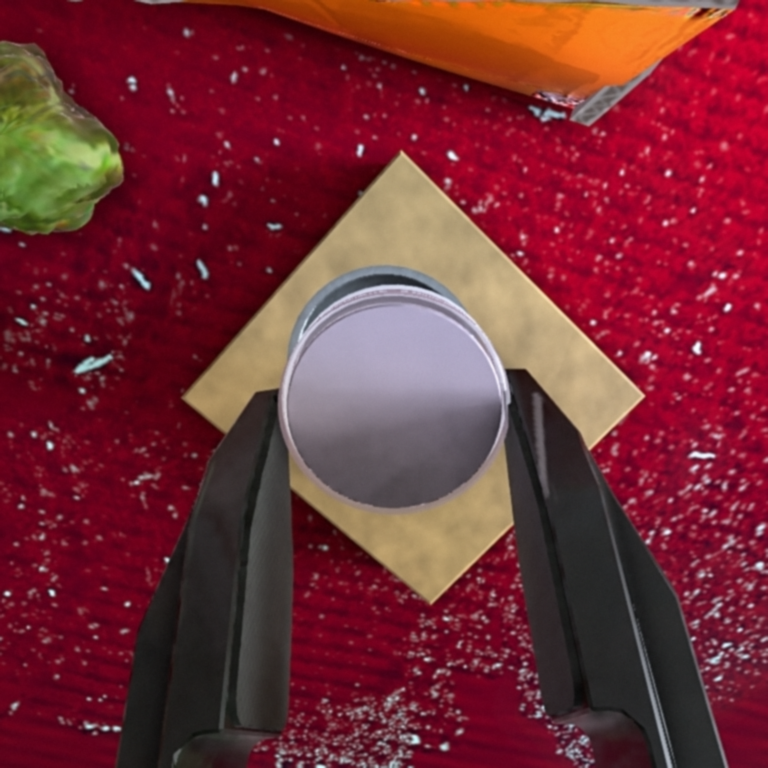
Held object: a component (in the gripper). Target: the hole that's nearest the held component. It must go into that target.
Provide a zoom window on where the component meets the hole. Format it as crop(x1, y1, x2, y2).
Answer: crop(250, 230, 570, 550)
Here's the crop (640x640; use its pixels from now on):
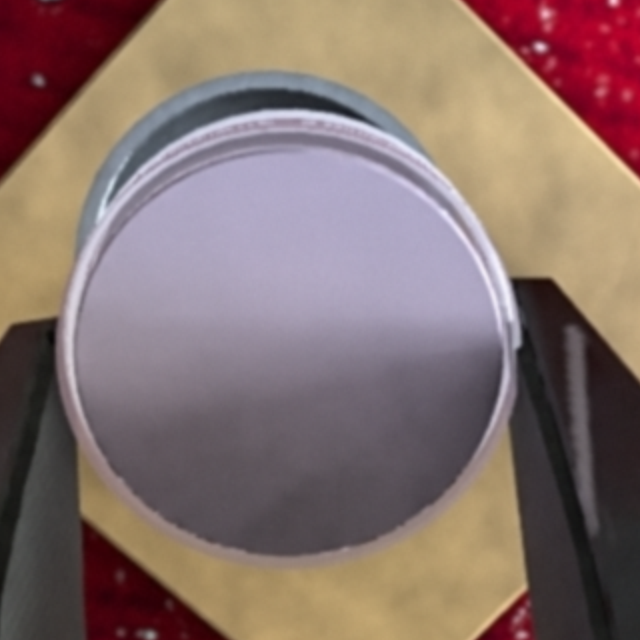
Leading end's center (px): (287, 316)
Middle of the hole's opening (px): (268, 267)
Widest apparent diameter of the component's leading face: 414 px
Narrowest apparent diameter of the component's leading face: 395 px
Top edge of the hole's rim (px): (268, 87)
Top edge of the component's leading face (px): (288, 107)
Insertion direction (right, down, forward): [-0.04, -0.21, 0.98]
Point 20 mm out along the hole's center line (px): (277, 303)
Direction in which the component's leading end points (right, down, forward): [0.02, -0.28, 0.96]
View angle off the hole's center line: 10°
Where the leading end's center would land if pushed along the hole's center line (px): (273, 263)
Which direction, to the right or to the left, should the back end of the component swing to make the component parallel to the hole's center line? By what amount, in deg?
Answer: Right, 3°
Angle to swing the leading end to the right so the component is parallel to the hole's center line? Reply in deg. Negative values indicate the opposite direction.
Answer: -3
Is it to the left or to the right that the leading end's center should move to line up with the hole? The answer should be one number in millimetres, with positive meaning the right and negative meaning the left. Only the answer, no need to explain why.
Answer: -0.6
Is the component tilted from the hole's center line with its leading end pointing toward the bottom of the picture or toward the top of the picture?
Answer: Up
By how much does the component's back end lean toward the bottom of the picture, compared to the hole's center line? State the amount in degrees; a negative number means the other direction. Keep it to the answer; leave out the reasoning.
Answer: +4
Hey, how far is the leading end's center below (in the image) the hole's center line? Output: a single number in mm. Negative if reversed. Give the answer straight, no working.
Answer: -0.5
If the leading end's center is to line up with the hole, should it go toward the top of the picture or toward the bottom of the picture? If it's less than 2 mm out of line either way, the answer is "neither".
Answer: neither
